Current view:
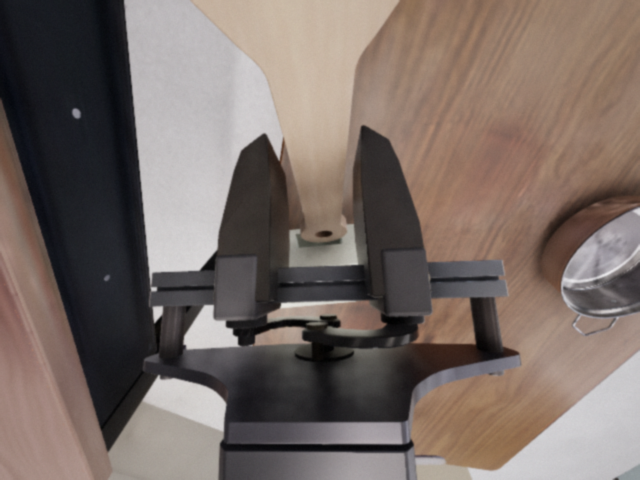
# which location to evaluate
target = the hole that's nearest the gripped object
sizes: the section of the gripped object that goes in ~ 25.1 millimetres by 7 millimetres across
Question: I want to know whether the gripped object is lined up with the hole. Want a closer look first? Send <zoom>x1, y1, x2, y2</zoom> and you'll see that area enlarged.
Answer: <zoom>170, 80, 420, 330</zoom>
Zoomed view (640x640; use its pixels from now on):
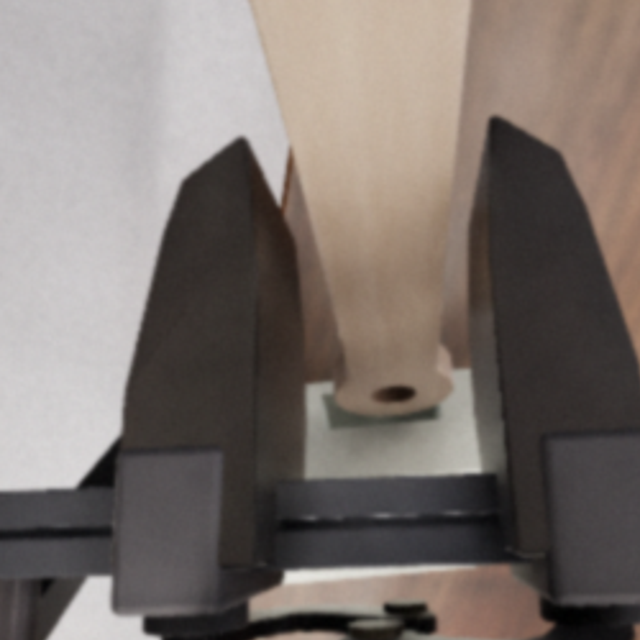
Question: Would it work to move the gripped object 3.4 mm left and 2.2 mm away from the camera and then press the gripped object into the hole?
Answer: No. Swing the gripped object's tail end 13° away from the camera, pivoting on its leading end. Then make that move, and slide it straight in.
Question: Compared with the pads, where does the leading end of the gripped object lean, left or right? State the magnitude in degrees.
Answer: Left, 1°
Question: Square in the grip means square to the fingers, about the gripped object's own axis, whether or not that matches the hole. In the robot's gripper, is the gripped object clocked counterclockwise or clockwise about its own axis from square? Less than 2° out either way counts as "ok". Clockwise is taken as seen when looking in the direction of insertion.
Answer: Counterclockwise
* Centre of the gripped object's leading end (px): [394, 401]
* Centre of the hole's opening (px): [380, 406]
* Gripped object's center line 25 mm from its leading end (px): [390, 354]
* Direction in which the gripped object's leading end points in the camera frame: [0.05, 0.34, 0.94]
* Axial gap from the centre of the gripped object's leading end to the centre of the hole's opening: 4.8 mm
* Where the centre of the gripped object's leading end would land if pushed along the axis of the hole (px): [395, 412]
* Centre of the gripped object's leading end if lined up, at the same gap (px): [379, 395]
